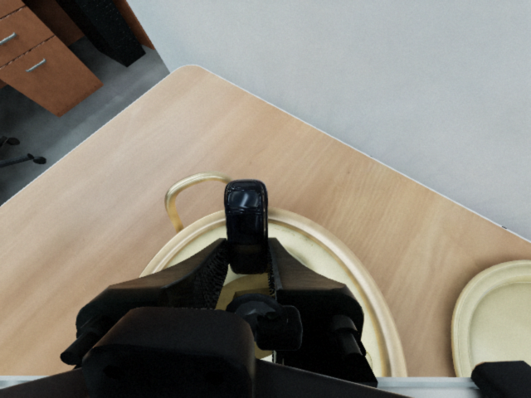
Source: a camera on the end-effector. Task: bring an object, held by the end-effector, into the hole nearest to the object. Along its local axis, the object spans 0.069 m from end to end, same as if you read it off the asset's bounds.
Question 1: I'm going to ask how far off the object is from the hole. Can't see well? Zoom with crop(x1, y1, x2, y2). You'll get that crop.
crop(160, 160, 340, 340)
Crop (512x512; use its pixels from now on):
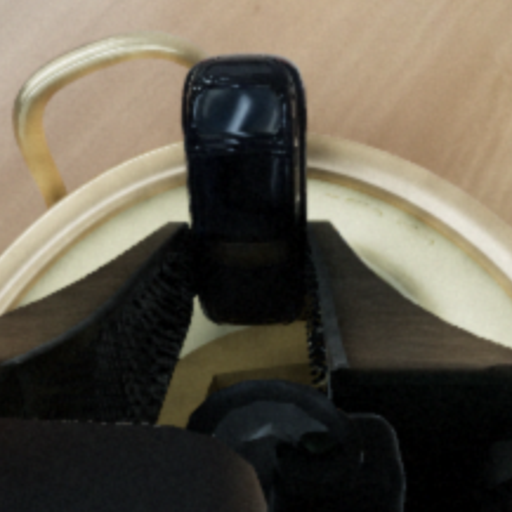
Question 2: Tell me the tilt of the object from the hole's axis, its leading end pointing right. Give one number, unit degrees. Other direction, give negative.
-6
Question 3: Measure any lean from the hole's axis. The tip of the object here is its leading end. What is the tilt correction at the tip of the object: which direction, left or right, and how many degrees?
Right, 6°
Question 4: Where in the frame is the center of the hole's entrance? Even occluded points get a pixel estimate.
(262, 385)
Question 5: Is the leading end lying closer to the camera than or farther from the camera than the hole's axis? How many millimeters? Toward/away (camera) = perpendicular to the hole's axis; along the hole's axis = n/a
closer, 0.3 mm
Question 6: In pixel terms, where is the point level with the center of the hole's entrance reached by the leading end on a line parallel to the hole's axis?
(265, 385)
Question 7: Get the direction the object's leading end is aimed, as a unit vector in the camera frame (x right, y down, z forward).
[0.01, 0.97, 0.25]
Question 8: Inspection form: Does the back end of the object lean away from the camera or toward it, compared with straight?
The back end leans 11° toward the camera.
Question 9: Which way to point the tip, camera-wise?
Toward the camera.
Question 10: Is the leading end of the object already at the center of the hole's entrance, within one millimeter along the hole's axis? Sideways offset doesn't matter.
no
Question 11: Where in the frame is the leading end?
(255, 320)
